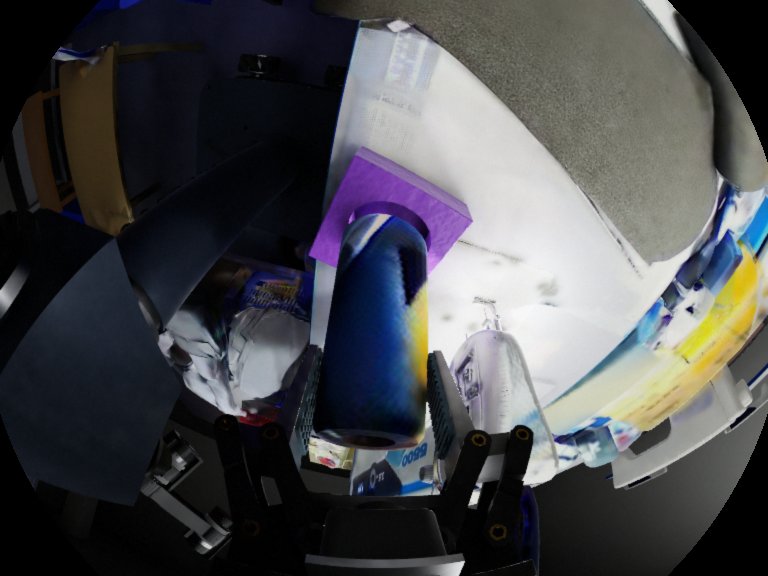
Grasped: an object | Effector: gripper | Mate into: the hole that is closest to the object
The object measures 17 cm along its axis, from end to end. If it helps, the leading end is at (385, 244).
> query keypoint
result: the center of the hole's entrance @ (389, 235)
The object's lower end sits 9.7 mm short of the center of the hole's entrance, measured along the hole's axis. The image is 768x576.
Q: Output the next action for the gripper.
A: Swing the object's rear end 5° left and 3° to the near side, pivoting on its leading end. Shift the object 2.9 mm right and 4.5 mm to the near side. Then guide it straight in.
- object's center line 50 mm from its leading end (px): (384, 281)
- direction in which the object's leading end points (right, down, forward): [0.02, -0.70, 0.71]
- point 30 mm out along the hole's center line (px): (387, 252)
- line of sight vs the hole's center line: 30°
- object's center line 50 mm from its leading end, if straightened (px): (379, 278)
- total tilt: 6°
